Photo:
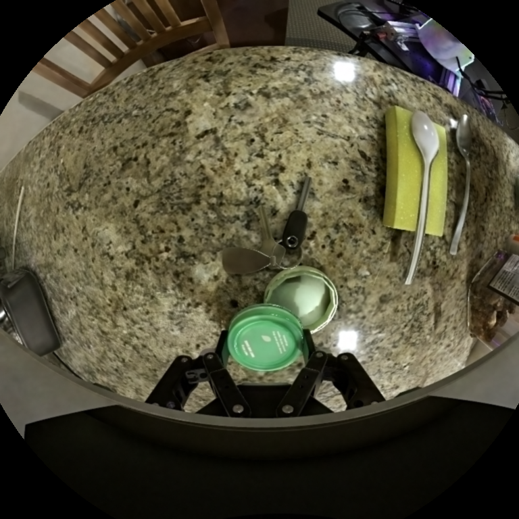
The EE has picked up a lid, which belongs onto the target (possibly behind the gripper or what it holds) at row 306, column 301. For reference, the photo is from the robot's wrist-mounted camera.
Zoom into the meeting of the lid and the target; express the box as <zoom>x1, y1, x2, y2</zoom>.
<zoom>200, 200, 420, 420</zoom>
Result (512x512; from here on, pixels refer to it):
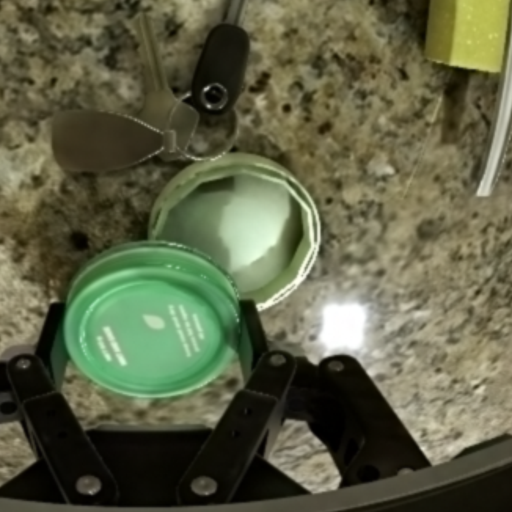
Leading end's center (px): (152, 316)
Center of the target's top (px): (236, 247)
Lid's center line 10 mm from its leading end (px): (152, 332)
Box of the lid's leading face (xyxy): [63, 239, 241, 378]
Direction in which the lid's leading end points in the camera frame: [0.03, -0.29, 0.96]
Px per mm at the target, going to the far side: 2.3
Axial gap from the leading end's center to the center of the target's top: 0.14 cm
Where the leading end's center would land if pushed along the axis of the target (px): (152, 314)
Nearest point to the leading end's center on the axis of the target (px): (237, 249)

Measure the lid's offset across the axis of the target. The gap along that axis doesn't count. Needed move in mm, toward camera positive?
27.2 mm

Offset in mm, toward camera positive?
-27.2 mm

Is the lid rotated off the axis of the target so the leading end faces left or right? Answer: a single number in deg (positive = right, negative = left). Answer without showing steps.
-1

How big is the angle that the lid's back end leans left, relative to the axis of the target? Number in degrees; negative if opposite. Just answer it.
-1
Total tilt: 1 degree
